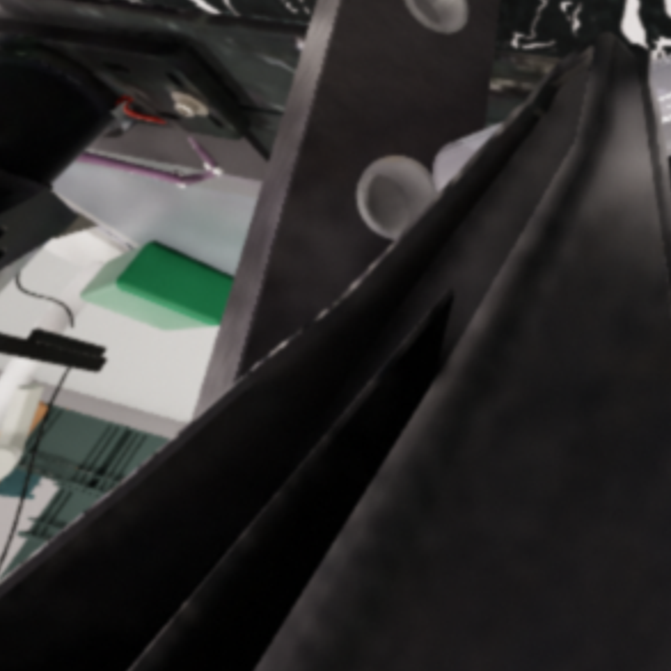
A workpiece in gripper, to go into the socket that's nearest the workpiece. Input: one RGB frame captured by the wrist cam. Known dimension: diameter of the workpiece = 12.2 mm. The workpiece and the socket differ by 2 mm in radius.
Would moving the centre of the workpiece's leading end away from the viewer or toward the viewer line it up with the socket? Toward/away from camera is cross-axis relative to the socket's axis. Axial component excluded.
away
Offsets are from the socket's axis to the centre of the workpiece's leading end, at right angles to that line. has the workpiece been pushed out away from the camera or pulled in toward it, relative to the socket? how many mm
pulled in toward the camera, 4.1 mm
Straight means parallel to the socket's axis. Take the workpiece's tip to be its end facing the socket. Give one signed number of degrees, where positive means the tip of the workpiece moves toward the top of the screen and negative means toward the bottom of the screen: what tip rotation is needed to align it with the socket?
-3
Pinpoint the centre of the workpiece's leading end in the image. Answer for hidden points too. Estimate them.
(463, 174)
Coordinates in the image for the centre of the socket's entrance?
(400, 197)
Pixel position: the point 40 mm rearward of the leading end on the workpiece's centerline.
(634, 117)
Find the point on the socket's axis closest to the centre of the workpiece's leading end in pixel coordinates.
(478, 161)
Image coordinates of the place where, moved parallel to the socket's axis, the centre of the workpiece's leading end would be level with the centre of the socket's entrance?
(386, 209)
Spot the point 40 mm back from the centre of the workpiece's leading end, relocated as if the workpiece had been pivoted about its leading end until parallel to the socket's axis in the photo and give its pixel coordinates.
(627, 101)
